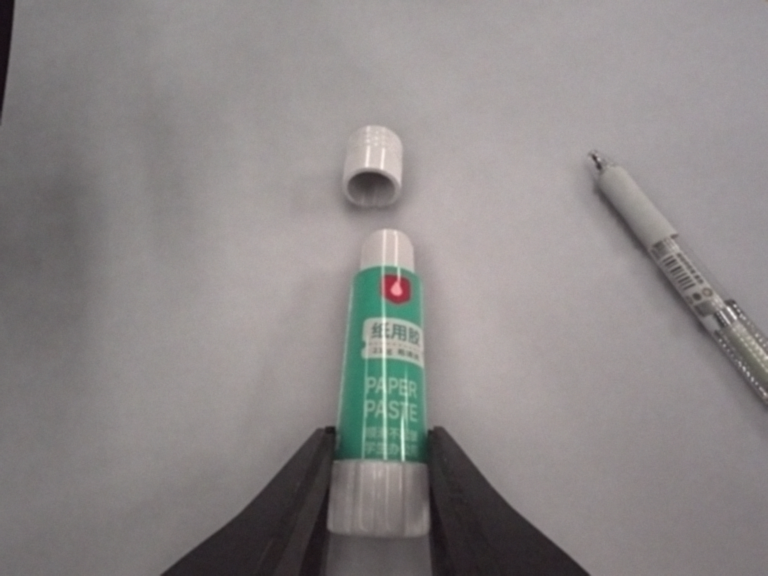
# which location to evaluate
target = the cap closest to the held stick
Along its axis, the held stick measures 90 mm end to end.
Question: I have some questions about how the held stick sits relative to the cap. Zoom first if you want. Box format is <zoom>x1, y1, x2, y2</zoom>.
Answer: <zoom>140, 140, 510, 510</zoom>
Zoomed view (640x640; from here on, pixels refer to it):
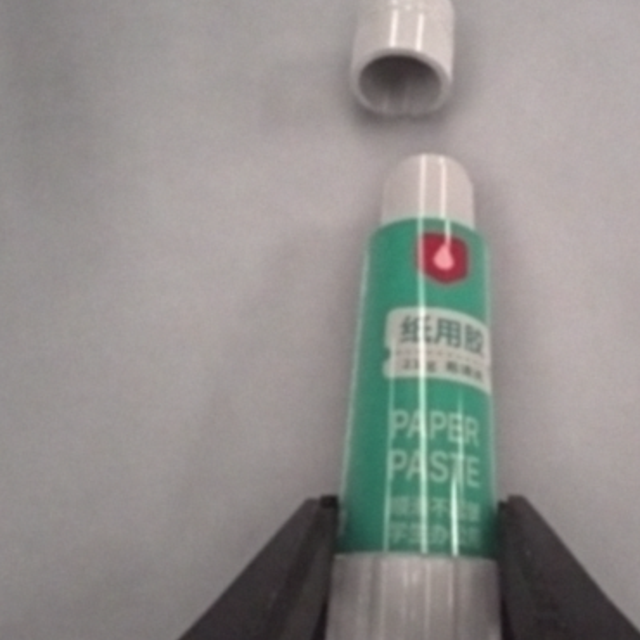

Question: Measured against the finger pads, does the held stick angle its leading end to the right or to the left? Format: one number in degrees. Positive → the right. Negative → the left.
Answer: +1

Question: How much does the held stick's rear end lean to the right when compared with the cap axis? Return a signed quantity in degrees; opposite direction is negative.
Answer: +1

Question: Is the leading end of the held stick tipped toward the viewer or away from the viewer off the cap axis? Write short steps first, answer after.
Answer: Leading end at (429, 180)
50 mm back along its center line: (421, 399)
If it were straight, that would be at (415, 406)
The difference has a component of 6.2 px toward the viewer
At about 1.17 px/mm, that's 6.2 / 1.17 = 5.3 mm
Its rear end leans asin(5.3 / 50) = 6° that way, so its leading end points away from the viewer
=> Away

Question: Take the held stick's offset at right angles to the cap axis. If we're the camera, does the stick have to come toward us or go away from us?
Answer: away from us

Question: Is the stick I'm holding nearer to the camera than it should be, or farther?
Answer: It's nearer than it should be.

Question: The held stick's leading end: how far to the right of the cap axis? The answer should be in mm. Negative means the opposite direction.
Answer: +8.5

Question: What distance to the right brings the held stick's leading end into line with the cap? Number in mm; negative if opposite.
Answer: -8.5
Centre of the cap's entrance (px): (400, 86)
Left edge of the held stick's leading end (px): (389, 177)
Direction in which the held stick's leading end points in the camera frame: [0.03, -0.85, 0.53]
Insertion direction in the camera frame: [0.05, -0.90, 0.44]

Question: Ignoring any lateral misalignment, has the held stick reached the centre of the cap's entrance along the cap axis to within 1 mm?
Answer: No
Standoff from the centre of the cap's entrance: 29.1 mm
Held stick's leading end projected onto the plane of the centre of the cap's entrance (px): (434, 81)
